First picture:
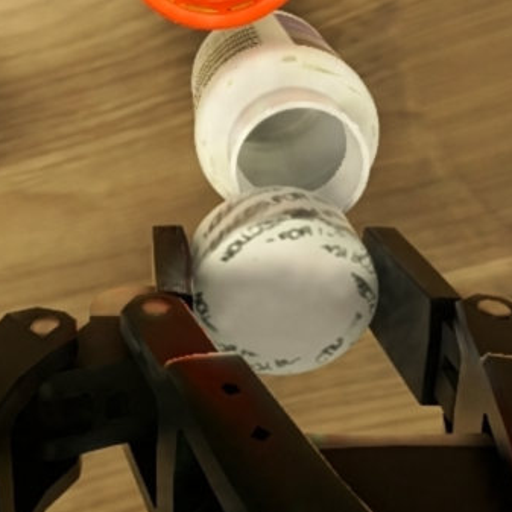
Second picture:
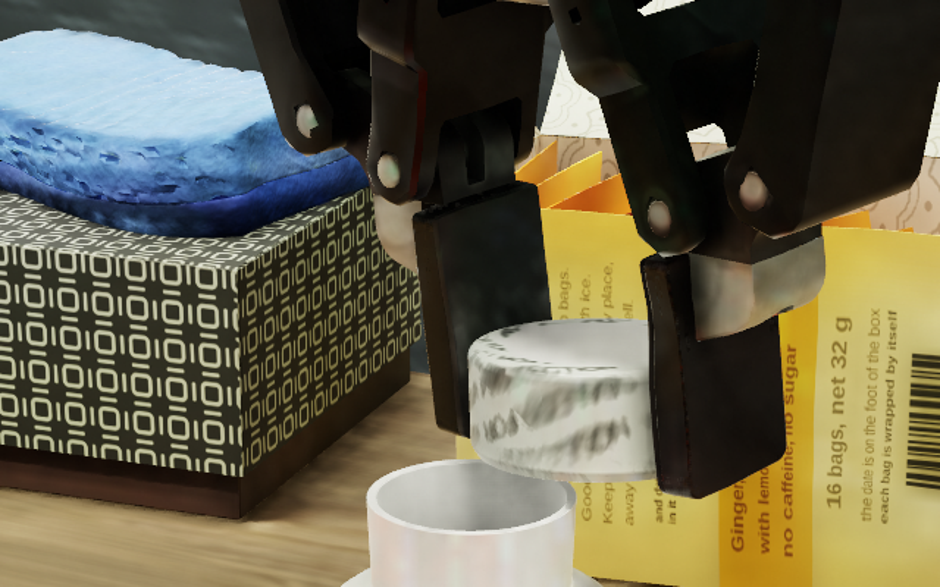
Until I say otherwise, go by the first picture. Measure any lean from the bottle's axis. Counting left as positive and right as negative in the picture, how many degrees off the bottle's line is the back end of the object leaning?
-3°
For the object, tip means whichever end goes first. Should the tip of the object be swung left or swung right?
It should be swung right.
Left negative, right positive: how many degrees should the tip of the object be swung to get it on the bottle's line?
3°
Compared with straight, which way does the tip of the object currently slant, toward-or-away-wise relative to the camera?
Toward the camera
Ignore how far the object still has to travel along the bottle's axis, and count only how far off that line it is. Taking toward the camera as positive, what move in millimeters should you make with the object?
18 mm
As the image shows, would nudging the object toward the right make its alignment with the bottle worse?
No
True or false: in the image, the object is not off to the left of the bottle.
False
